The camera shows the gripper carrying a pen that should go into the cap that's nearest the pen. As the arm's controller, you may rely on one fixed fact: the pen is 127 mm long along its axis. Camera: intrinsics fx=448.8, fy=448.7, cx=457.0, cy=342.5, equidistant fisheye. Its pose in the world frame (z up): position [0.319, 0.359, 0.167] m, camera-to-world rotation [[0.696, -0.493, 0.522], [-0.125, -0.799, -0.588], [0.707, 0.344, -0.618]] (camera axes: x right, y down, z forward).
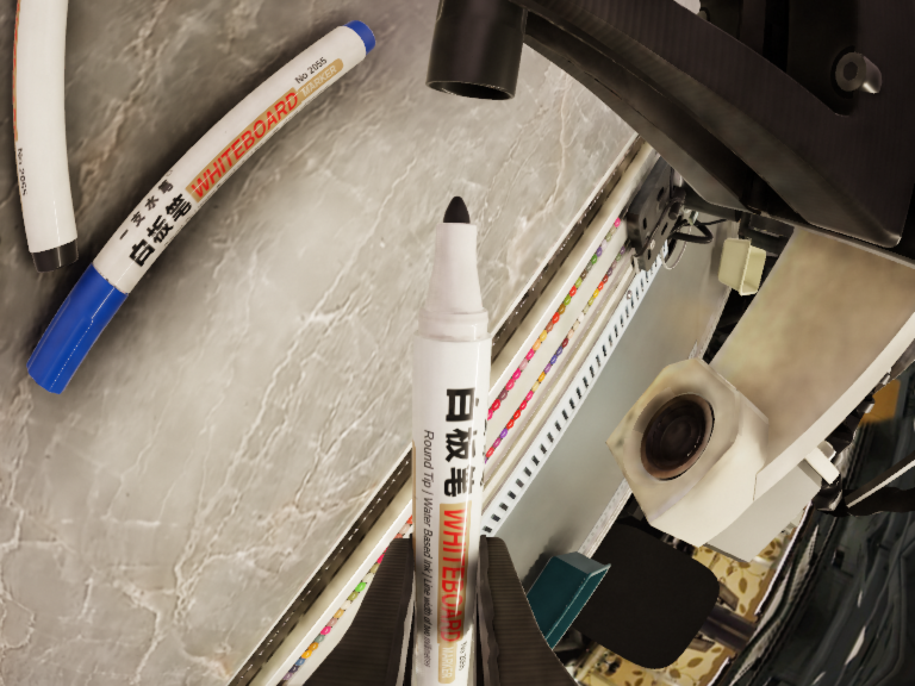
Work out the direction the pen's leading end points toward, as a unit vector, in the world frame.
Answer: [0.39, 0.90, -0.18]

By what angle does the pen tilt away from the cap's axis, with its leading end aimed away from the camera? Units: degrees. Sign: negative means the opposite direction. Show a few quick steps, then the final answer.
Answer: If it were straight, the pen would be seen about 94° from end-on
It's seen about 84° from end-on
Its back end leans 94 - 84 = 10° closer to the camera, so its leading end points farther from the camera
=> 10

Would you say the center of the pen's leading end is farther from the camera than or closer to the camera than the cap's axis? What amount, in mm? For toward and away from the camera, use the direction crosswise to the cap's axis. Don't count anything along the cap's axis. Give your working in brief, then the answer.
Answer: Leading end at (457, 195), cap at (469, 90)
Gap along the axis ≈ 17.4 mm
Pushed straight in, it lands at (473, 95)
Its miss has a component of 4.6 px farther from the camera
Scale that way ≈ 0.99 px/mm
Offset = 4.6 / 0.99 = 4.6 mm
=> 4.6 mm farther

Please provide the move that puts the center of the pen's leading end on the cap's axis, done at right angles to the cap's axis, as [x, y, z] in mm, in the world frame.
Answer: [-3.5, 1.3, 2.7]

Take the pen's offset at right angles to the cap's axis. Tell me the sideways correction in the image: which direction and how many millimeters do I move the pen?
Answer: Left, 0.6 mm

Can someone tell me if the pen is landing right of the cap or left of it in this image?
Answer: It's landing right of it.

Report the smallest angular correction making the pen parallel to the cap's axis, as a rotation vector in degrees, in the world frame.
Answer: [11, -4, 3]

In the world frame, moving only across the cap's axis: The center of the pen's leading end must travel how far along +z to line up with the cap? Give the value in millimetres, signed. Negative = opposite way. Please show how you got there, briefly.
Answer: Move right ≈ -0.6 mm, along [0.65, -0.26, 0.72]
Move farther from the camera ≈ -4.6 mm, along [0.67, -0.24, -0.70]
z: -0.6 × 0.72 + -4.6 × -0.7 = 2.8 mm
=> 2.8

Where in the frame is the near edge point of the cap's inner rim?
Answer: (470, 83)

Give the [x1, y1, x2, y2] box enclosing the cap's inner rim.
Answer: [430, 82, 508, 99]

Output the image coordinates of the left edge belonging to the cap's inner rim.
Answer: (430, 85)

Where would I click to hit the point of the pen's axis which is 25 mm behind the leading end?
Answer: (452, 340)
